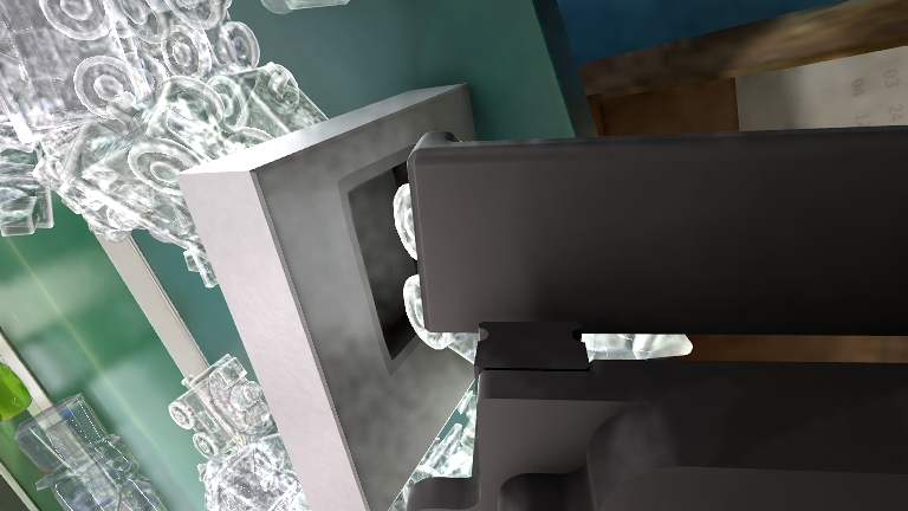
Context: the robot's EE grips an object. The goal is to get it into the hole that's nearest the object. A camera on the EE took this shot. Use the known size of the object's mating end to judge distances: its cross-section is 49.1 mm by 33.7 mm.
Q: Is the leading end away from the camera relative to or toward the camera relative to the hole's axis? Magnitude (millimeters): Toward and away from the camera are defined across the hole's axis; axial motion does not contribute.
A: 7 mm away
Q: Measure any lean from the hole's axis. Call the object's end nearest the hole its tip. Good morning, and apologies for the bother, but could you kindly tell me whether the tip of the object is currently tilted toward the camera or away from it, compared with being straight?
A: Away
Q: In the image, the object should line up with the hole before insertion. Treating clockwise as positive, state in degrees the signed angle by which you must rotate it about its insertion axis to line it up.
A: -3°
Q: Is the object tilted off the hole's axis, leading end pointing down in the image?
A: no
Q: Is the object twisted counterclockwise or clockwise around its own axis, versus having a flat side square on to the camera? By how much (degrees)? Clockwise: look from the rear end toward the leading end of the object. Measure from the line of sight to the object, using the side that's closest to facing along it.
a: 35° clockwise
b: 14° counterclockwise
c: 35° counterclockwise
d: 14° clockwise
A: c
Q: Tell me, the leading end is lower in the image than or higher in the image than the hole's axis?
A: higher
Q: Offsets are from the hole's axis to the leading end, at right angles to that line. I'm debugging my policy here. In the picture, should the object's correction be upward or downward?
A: Downward
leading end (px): (441, 242)
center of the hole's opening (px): (404, 254)
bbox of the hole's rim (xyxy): [344, 152, 448, 363]
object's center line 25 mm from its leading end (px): (501, 266)
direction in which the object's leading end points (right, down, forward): [-0.65, -0.28, 0.70]
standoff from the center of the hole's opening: 9 mm
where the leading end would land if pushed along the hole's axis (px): (417, 241)
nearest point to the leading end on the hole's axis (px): (430, 256)
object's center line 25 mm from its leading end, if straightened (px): (519, 245)
